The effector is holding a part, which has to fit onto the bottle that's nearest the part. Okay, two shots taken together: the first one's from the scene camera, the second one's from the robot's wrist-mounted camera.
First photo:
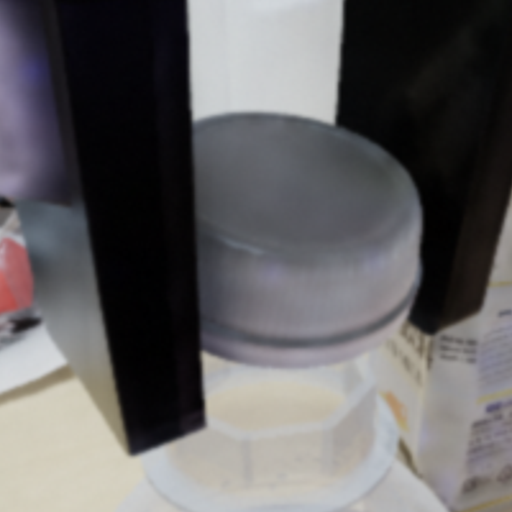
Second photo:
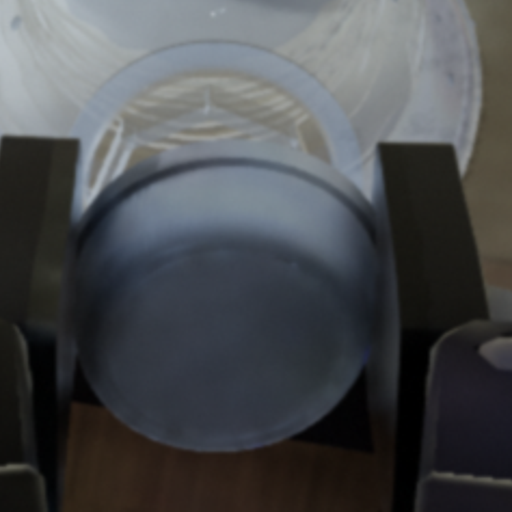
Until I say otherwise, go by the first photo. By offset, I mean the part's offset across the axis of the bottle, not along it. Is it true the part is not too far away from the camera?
No

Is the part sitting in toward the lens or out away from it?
out

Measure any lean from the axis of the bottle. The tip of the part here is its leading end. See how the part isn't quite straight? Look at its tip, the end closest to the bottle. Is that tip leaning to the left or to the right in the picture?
Left

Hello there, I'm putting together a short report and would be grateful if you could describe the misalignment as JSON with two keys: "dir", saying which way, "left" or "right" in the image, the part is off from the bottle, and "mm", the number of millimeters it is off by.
{"dir": "right", "mm": 1.4}

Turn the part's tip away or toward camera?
toward
